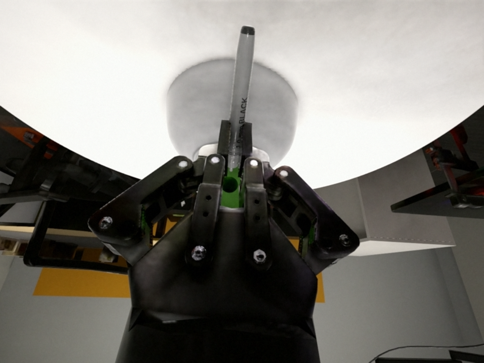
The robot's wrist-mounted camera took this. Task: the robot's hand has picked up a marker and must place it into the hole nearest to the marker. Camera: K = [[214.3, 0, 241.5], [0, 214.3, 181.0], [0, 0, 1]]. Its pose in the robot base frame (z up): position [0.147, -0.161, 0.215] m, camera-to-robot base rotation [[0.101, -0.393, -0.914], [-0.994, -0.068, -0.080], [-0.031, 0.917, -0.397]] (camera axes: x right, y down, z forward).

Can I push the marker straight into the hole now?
No. Swing the marker's tail end 28° closer to the camera, pivoting on its leading end. Then slide it straight in.

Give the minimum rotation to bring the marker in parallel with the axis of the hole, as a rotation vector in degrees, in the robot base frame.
[0, -28, 2]

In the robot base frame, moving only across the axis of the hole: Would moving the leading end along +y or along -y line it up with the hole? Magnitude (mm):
0.0 mm

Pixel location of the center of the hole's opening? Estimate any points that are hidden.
(229, 184)

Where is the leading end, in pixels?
(230, 171)

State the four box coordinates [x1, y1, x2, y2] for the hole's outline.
[220, 176, 237, 192]

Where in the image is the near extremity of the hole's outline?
(228, 192)

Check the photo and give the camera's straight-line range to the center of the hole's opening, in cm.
21.3 cm

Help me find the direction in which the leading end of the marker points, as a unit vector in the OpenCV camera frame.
[-0.13, 0.78, 0.62]

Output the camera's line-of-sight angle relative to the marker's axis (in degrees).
54°

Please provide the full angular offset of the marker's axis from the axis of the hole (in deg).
28°
